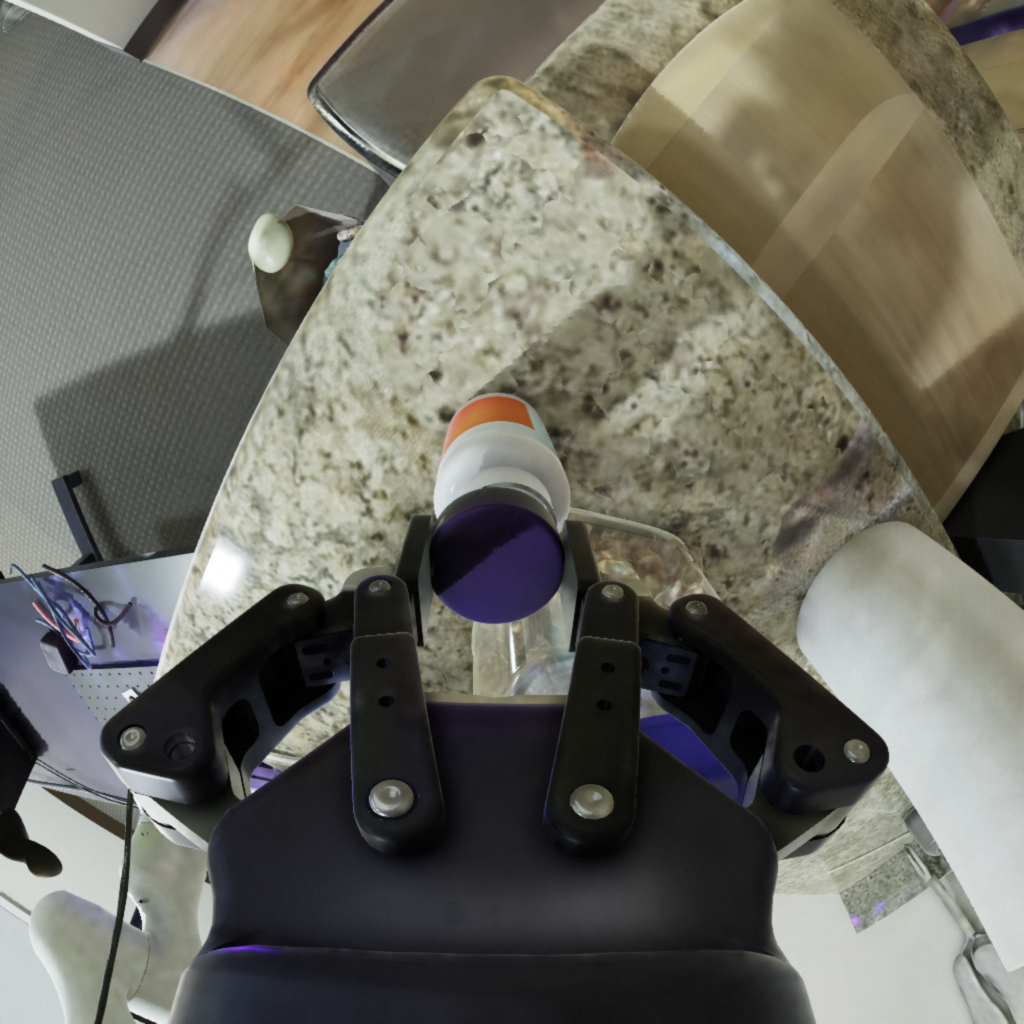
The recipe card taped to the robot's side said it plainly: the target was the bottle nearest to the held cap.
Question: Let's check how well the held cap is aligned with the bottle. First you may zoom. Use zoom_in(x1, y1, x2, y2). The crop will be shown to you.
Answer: zoom_in(340, 440, 590, 690)
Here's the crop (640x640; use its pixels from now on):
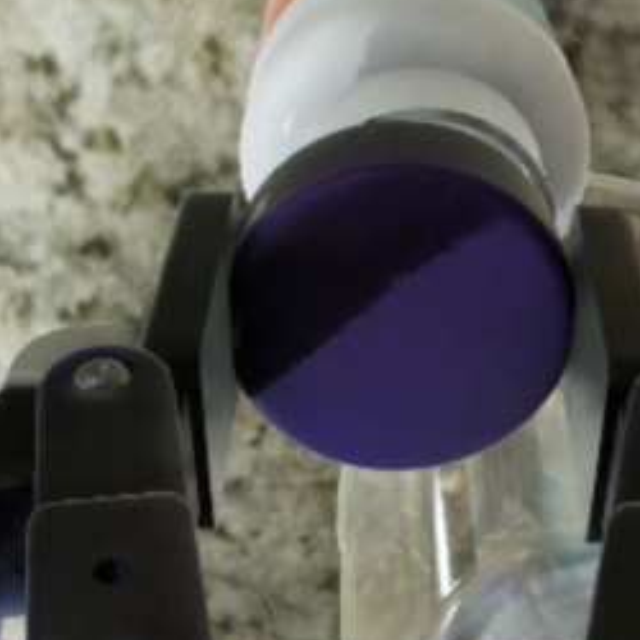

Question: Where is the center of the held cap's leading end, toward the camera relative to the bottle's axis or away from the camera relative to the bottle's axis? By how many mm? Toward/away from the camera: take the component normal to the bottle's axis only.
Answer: away, 0.3 mm
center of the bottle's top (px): (423, 232)
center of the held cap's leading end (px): (396, 271)
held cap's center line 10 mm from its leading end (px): (399, 313)
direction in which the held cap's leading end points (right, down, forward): [-0.07, -0.42, 0.91]

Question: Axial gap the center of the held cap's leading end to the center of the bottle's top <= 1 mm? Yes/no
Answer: no
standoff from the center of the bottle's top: 9.3 mm
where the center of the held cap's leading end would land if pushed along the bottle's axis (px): (394, 236)
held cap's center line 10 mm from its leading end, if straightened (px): (398, 313)
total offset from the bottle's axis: 3.7 mm
